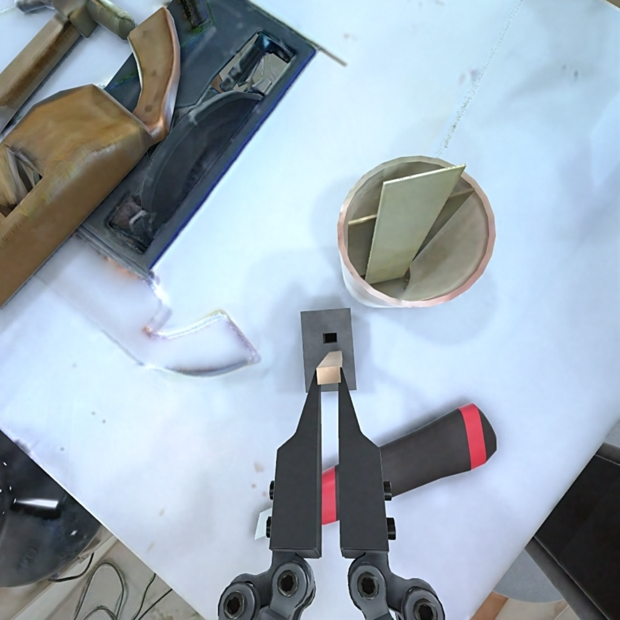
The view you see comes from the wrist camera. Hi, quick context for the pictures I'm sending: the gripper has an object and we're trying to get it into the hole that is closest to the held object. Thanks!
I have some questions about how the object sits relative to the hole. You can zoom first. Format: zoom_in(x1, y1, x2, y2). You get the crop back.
zoom_in(280, 300, 380, 400)
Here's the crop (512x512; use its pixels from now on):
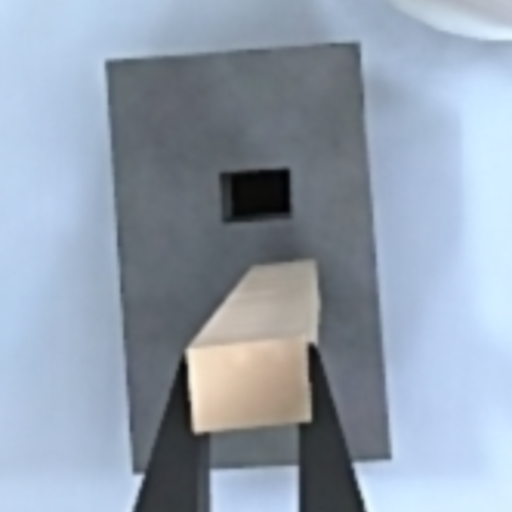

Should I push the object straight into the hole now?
No. Twist the object 2.9° clockwise, as seen from its rear end. Move the object 4 mm to the left and 12 mm toward the top of the picture. Then guide it straight in.
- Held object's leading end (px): (286, 284)
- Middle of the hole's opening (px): (255, 195)
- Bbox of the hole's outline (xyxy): [218, 167, 293, 223]
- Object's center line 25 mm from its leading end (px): (280, 298)
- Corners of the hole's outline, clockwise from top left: (218, 172), (289, 167), (293, 218), (221, 223)
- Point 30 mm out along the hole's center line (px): (249, 199)
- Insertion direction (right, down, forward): [0.08, 0.07, 0.99]
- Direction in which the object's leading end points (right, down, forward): [0.10, 0.07, 0.99]

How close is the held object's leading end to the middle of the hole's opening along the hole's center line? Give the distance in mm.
Unclear when looking along the axis: probably 0 to 15 mm. A look from the side would settle it.
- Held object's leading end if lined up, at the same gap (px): (254, 196)
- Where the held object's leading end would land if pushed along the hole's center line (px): (286, 283)
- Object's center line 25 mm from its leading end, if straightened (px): (284, 298)
